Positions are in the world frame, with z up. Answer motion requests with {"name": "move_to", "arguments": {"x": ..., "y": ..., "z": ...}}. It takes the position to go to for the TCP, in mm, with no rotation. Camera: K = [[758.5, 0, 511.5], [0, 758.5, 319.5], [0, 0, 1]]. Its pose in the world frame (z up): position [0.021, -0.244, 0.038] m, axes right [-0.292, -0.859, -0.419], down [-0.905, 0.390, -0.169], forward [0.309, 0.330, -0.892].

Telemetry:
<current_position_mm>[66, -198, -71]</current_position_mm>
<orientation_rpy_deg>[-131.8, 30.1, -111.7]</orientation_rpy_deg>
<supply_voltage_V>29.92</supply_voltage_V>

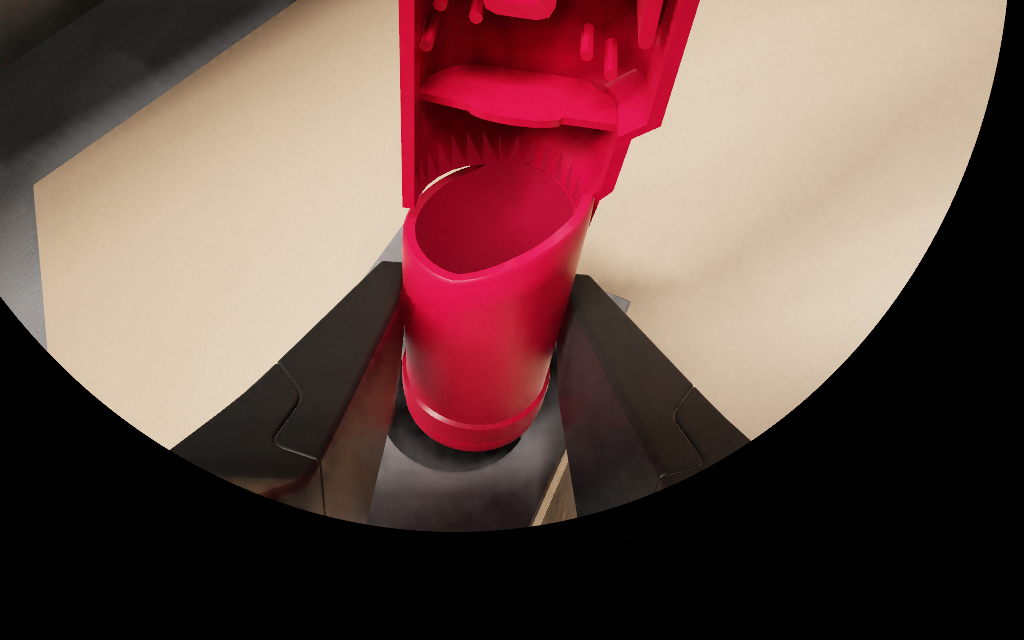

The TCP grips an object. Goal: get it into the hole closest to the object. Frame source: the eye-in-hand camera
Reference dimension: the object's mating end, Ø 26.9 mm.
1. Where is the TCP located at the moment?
[66, -198, -71]
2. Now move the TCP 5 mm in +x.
{"name": "move_to", "arguments": {"x": 71, "y": -198, "z": -71}}
